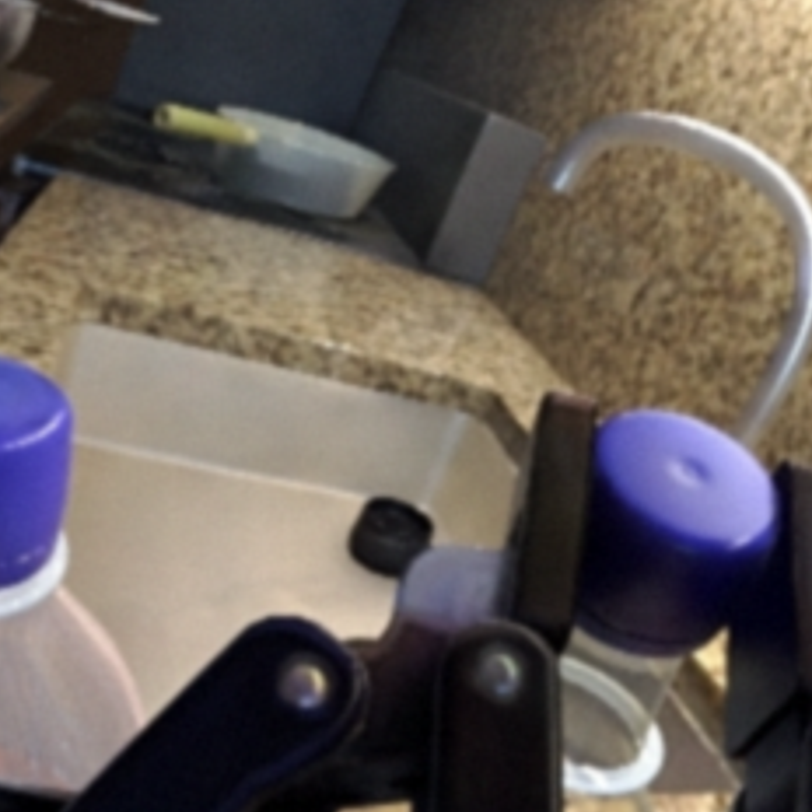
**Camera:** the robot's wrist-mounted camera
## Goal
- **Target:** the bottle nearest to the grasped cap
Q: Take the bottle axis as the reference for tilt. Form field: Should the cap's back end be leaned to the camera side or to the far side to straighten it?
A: The back end should be leaned 19° to the far side.
